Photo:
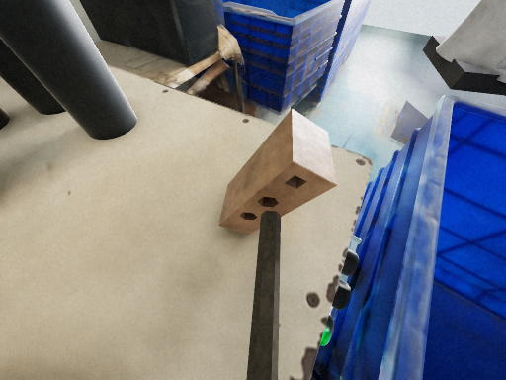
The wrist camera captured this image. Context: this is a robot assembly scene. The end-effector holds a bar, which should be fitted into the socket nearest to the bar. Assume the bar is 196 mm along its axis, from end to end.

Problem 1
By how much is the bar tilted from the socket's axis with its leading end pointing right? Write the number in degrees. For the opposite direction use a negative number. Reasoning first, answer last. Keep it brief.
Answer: Leading end at [270, 215]
50 mm back along its center line: [264, 339]
If it were straight, that would be at [263, 339]
The difference has a component of 1.1 px right
At about 2.81 px/mm, that's 1.1 / 2.81 = 0.4 mm
Its back end leans asin(0.4 / 50) = 0° that way
Final answer: 0
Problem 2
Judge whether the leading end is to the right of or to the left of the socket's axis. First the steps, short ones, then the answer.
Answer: Leading end at [270, 215], socket at [268, 202]
Gap along the axis ≈ 12.5 mm
Pushed straight in, it lands at [272, 194]
Its miss has a component of 3.5 px right
Scale that way ≈ 1.75 px/mm
Offset = 3.5 / 1.75 = 2.0 mm
Final answer: right
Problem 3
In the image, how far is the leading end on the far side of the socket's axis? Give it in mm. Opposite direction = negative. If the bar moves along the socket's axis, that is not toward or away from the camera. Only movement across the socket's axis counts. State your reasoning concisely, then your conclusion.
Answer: Leading end at [270, 215], socket at [268, 202]
Gap along the axis ≈ 12.5 mm
Pushed straight in, it lands at [272, 194]
Its miss has a component of 7.7 px to the near side
Scale that way ≈ 0.93 px/mm
Offset = 7.7 / 0.93 = 8.3 mm
Final answer: -8.3
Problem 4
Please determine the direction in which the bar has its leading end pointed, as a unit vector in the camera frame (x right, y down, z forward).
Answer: [0.10, -0.81, 0.57]
